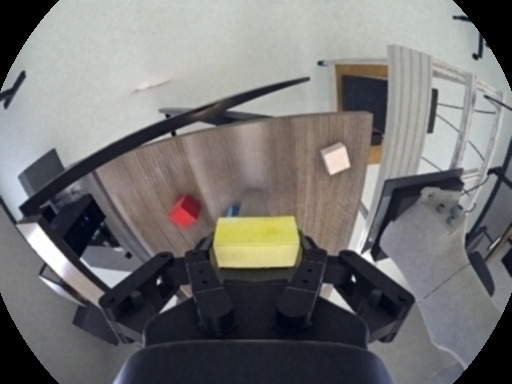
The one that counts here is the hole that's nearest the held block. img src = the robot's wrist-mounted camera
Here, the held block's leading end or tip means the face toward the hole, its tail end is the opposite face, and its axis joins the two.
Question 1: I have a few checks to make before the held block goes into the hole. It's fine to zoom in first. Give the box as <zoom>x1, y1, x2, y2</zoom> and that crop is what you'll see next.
<zoom>180, 200, 330, 350</zoom>
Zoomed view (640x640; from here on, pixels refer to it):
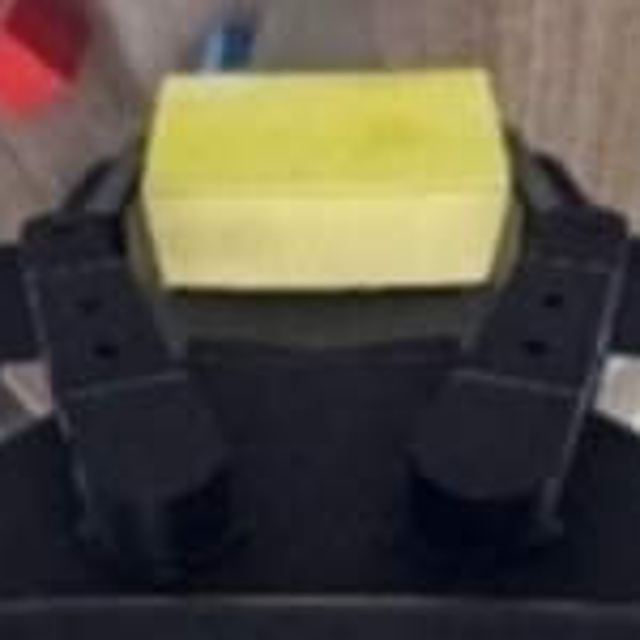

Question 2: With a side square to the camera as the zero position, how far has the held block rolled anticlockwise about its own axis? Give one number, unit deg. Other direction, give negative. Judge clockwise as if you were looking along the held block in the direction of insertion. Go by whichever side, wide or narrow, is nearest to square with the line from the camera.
-1

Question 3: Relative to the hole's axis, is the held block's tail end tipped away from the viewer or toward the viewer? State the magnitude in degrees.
1 degree away

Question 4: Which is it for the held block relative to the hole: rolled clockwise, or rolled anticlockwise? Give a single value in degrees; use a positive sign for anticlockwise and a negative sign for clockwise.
0

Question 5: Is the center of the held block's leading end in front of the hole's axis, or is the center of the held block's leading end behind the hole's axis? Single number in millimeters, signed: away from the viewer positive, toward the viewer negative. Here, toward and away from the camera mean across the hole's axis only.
-7.2

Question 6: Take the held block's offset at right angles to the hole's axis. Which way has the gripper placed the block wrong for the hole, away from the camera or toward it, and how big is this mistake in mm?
Toward the camera, 7.2 mm.

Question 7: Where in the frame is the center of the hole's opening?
(316, 230)

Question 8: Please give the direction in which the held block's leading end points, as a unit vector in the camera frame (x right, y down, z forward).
[0.02, 0.82, 0.57]

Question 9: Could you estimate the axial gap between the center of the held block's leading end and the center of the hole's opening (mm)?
10.0

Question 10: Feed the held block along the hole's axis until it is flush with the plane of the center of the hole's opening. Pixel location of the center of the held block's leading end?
(324, 258)

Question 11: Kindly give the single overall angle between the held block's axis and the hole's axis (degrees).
2
